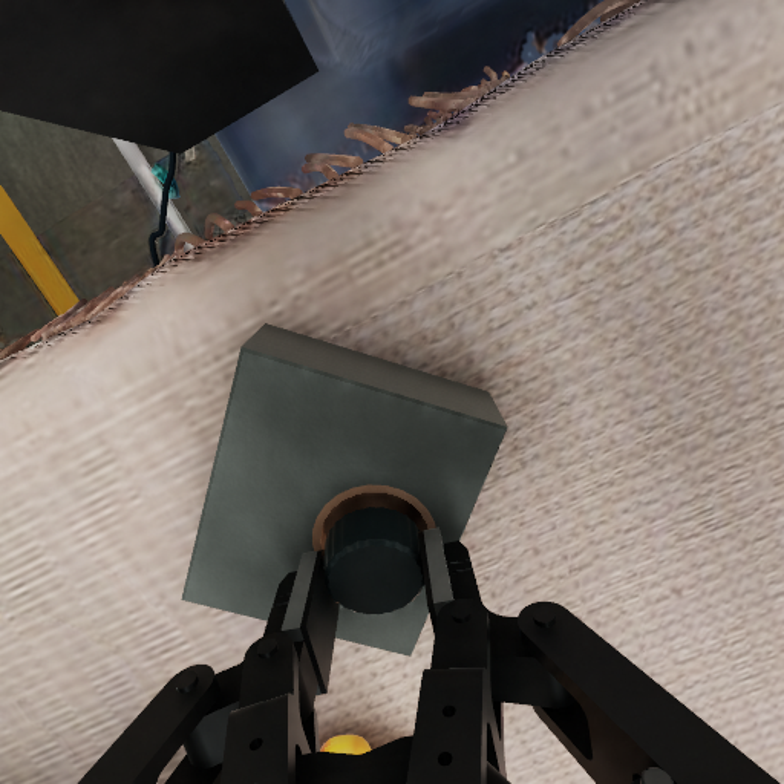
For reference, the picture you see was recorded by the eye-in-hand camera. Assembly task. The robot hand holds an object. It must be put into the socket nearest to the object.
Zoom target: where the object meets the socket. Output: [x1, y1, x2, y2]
[280, 480, 500, 700]
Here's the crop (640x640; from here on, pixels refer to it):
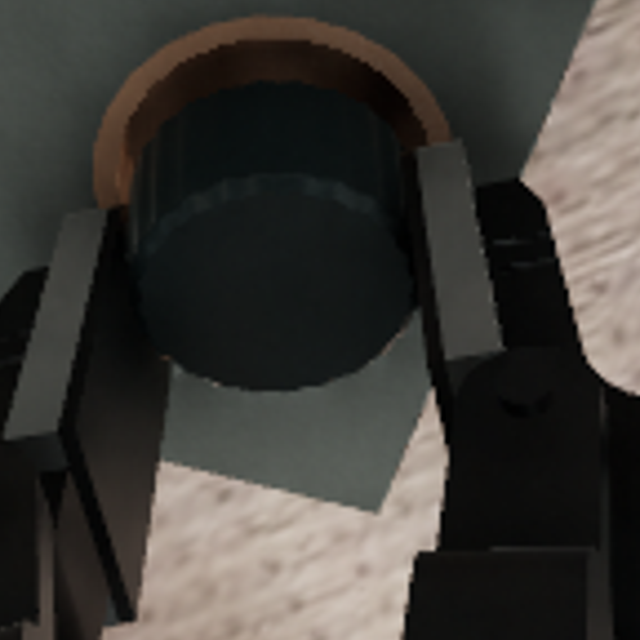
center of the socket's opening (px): (274, 177)
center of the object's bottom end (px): (272, 191)
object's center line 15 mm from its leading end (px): (276, 295)
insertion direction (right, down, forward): [-0.01, -0.33, 0.94]
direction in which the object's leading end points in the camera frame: [-0.05, -0.46, 0.89]
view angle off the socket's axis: 34°
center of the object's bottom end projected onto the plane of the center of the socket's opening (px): (273, 174)
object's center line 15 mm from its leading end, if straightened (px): (269, 279)
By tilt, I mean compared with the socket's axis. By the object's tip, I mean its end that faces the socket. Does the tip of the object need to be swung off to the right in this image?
Yes.
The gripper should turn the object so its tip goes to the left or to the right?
So the tip goes to the right.
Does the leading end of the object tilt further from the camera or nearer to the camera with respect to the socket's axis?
nearer
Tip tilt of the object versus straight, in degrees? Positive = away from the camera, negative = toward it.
-8°
